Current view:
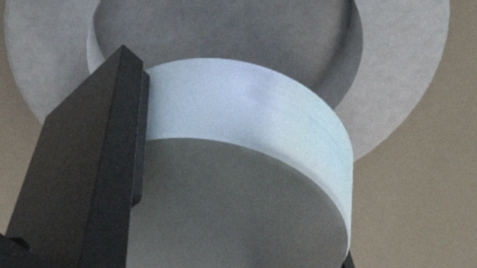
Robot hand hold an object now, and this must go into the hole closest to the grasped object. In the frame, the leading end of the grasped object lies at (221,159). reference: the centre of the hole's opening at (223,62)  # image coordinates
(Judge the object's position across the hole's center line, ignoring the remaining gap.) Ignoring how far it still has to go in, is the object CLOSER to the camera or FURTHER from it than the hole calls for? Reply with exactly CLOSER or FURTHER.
FURTHER

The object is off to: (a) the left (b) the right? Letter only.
a

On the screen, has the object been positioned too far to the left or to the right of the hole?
It has been positioned too far to the left.

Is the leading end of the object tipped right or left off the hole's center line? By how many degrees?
Right, 10.1°

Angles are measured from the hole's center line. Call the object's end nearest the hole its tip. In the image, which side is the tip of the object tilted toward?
Right

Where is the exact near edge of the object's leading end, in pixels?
(215,56)

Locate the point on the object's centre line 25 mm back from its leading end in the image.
(206,232)

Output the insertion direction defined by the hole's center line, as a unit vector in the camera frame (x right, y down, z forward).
[0.01, -0.74, 0.67]

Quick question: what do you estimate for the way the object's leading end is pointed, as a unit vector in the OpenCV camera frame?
[0.18, -0.74, 0.64]

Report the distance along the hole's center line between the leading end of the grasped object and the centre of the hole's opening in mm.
13.5 mm

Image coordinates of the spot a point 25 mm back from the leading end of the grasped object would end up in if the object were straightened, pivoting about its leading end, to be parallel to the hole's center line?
(224,232)

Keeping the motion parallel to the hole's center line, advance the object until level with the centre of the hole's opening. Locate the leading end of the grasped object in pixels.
(219,124)

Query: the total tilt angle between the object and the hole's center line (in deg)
10.1°
